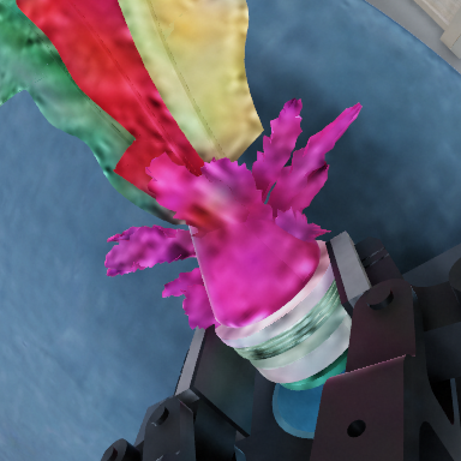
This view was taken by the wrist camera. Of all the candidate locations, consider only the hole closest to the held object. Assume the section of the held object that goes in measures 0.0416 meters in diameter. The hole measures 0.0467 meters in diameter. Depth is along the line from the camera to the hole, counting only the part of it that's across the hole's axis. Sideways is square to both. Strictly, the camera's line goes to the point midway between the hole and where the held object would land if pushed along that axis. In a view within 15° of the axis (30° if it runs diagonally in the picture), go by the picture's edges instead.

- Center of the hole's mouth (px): (337, 370)
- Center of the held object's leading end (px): (319, 347)
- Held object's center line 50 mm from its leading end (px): (222, 224)
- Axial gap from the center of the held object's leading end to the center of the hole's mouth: 7.6 mm
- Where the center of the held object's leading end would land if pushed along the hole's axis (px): (331, 362)
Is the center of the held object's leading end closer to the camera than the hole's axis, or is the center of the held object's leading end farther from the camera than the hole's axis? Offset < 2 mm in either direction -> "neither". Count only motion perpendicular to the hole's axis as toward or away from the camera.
Farther
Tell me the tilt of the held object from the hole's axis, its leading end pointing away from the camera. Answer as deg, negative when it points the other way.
1
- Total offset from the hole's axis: 5.3 mm
